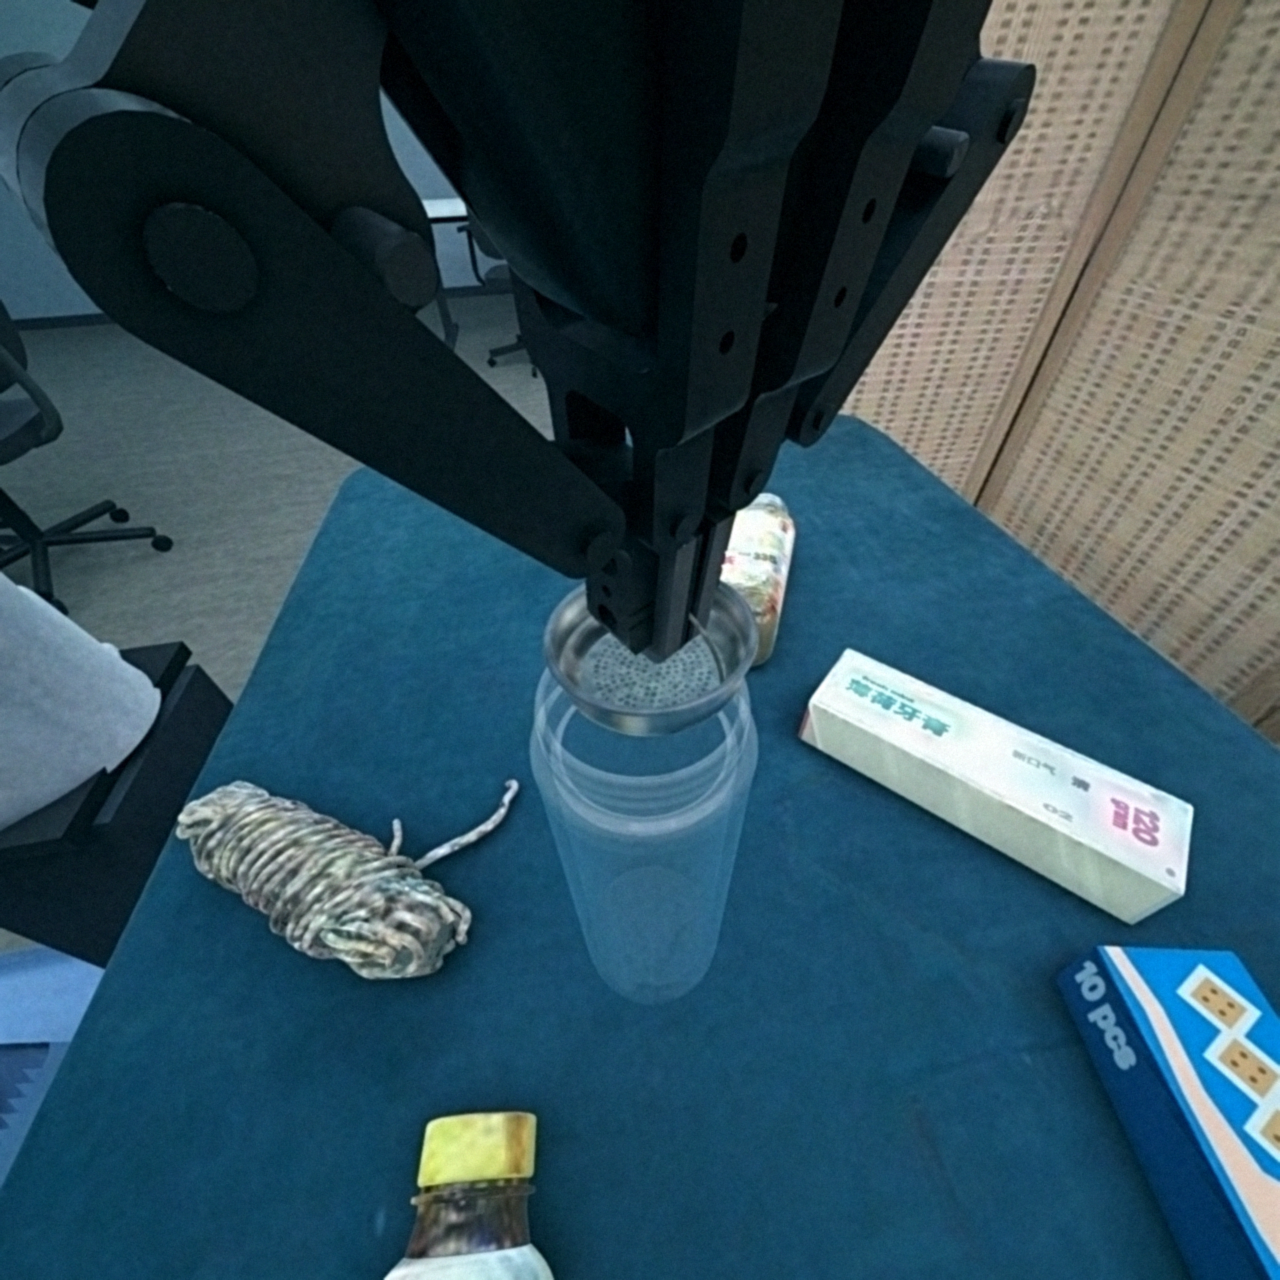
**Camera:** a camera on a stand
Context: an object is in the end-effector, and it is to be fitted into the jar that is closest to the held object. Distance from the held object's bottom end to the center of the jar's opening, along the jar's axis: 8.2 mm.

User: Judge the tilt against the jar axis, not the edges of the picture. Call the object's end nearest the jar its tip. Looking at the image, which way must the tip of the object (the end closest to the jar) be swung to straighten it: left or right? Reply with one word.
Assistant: left
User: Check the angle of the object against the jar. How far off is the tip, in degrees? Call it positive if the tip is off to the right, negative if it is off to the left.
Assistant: +2°
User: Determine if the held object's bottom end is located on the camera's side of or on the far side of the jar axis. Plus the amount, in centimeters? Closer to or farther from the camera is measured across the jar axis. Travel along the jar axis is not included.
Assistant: 0.0 cm
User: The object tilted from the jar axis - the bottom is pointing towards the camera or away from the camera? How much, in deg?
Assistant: Away, 1 degree
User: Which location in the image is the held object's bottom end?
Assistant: [652, 670]
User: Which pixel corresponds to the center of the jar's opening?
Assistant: [641, 689]
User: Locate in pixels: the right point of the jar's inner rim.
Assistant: [740, 686]
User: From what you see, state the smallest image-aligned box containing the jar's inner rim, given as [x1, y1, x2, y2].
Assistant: [545, 624, 740, 774]
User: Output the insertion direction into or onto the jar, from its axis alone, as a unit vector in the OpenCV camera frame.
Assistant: [0.03, 0.72, 0.69]
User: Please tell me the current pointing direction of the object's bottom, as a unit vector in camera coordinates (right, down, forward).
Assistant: [0.07, 0.71, 0.70]
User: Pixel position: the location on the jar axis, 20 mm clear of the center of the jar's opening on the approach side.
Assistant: [639, 636]
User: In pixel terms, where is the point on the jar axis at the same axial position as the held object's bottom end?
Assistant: [640, 669]
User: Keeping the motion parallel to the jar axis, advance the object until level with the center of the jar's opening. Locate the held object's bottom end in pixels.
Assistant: [652, 690]
